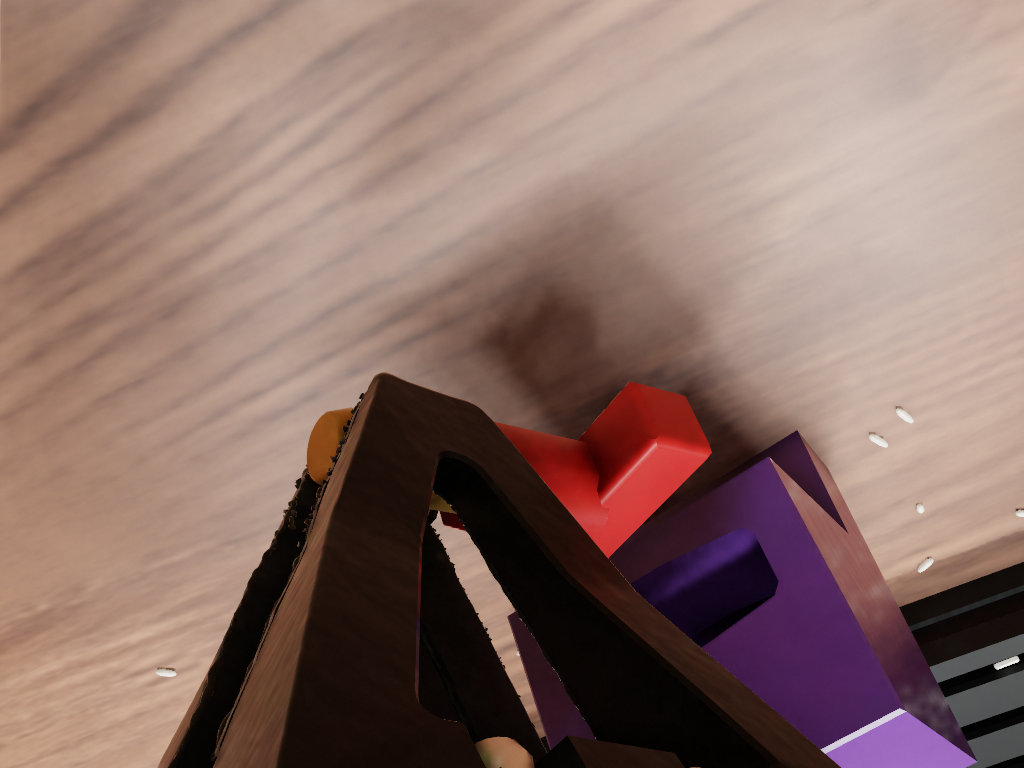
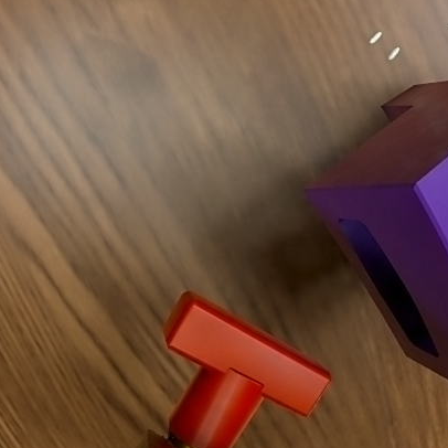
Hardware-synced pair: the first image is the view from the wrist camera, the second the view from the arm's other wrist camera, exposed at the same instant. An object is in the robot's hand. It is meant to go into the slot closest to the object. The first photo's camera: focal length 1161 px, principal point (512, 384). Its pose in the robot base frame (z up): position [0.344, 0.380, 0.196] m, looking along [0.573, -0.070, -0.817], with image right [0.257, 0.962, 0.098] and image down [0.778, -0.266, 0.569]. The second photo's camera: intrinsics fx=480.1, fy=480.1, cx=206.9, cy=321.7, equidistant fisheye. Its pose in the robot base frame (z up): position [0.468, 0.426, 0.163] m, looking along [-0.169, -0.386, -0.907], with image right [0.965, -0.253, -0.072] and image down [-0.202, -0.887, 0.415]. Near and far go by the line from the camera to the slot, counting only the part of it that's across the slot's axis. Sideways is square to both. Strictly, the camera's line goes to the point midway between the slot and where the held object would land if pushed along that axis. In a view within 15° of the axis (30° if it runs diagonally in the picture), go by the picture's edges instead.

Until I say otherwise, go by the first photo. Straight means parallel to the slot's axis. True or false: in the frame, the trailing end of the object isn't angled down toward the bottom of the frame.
False

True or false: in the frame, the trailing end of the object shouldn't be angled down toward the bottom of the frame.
True

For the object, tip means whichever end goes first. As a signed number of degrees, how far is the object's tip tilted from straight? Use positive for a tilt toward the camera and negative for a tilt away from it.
+12°

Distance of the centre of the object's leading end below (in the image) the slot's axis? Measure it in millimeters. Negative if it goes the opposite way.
-11.1

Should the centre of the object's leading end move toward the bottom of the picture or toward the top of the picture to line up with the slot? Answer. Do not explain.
down

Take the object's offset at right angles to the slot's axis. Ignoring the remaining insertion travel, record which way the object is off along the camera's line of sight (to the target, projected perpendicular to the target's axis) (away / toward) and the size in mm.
Toward, 1.8 mm

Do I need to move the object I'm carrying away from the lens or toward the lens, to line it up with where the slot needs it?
I need to move it away from the lens.

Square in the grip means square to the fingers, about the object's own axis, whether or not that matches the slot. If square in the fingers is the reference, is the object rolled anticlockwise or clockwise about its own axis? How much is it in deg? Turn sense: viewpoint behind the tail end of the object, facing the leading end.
0 degrees

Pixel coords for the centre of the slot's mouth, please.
(664, 614)

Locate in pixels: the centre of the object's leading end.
(625, 503)

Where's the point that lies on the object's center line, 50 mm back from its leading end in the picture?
(324, 446)

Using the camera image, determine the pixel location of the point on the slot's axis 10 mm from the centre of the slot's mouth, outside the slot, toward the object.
(637, 598)

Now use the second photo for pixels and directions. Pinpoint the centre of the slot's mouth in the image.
(391, 289)

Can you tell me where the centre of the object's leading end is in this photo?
(262, 332)

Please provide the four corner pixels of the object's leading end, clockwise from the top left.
(185, 286), (317, 360), (337, 378), (192, 296)

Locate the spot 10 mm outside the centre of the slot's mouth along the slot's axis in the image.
(359, 317)

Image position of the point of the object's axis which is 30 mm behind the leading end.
(194, 441)

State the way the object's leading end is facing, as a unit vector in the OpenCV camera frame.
[0.51, -0.85, -0.14]

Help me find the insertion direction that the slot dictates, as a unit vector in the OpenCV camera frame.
[0.78, -0.63, -0.01]

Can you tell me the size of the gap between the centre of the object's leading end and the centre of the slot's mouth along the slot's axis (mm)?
29.6 mm

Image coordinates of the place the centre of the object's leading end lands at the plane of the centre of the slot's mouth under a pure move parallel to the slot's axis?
(361, 251)

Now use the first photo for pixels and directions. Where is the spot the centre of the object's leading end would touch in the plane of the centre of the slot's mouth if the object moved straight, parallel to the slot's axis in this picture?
(708, 563)
